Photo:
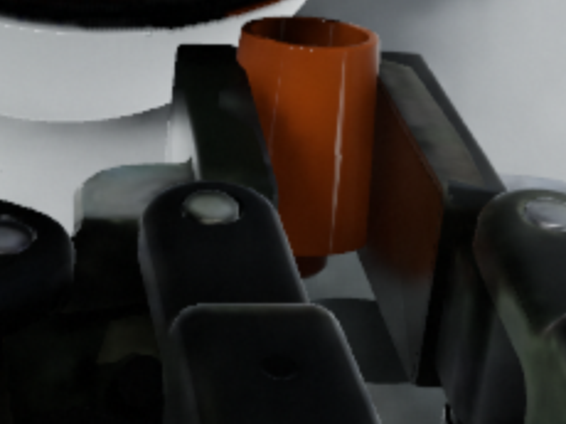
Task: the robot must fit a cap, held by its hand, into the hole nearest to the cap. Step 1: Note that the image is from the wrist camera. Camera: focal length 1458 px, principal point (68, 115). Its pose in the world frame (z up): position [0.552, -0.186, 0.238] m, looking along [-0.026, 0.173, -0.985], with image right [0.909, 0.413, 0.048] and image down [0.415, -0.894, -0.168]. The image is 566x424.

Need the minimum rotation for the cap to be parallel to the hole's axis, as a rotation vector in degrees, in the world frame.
[1, 0, 1]
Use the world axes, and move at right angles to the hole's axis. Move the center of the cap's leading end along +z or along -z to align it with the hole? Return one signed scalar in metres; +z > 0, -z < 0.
+0.0041
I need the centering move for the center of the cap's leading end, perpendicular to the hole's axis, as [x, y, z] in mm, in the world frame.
[8.7, 1.6, 4.1]
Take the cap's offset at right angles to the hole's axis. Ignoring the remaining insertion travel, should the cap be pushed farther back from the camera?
No.
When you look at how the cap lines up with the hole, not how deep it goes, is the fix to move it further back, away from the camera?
No
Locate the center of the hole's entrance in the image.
(363, 338)
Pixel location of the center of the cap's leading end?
(286, 268)
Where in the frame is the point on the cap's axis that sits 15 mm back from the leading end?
(298, 146)
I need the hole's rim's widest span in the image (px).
192
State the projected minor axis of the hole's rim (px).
83
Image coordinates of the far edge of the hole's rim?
(364, 298)
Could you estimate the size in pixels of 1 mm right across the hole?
8.8
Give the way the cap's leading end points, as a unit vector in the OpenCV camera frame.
[-0.05, 0.95, 0.30]
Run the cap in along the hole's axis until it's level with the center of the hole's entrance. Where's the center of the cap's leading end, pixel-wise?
(282, 320)
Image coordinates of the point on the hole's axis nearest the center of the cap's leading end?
(368, 285)
